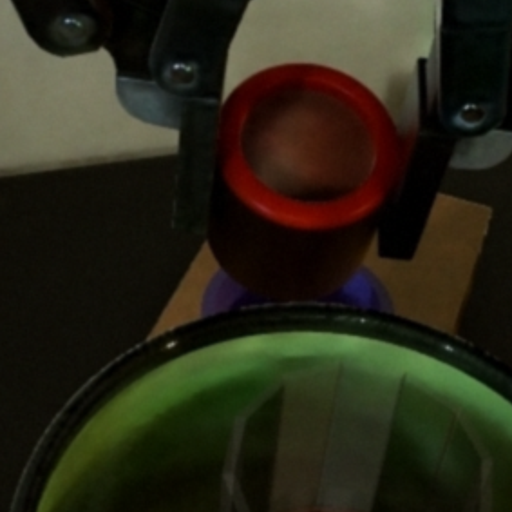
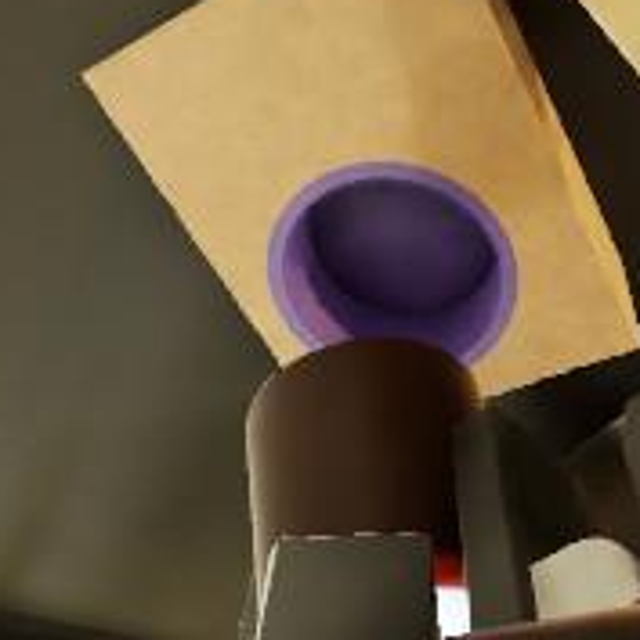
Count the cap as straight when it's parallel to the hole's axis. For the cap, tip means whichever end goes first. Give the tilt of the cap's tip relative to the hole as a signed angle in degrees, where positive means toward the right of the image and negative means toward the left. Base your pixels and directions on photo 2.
-19°
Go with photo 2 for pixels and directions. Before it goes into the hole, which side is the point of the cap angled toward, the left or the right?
It's angled toward the left.
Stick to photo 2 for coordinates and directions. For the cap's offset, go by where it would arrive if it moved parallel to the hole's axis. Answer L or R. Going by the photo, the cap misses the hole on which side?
R
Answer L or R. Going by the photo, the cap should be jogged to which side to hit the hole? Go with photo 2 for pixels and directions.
L
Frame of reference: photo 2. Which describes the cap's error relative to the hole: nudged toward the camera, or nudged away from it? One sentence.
It's nudged away from the camera.
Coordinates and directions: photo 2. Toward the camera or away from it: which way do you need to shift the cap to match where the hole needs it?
Toward
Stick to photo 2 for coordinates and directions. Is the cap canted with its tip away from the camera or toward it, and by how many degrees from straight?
Tip toward the camera, 7°
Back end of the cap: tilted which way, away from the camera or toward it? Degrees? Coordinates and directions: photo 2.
Away from the camera, 7°
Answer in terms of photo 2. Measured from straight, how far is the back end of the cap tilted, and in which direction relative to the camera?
7°, away from the camera
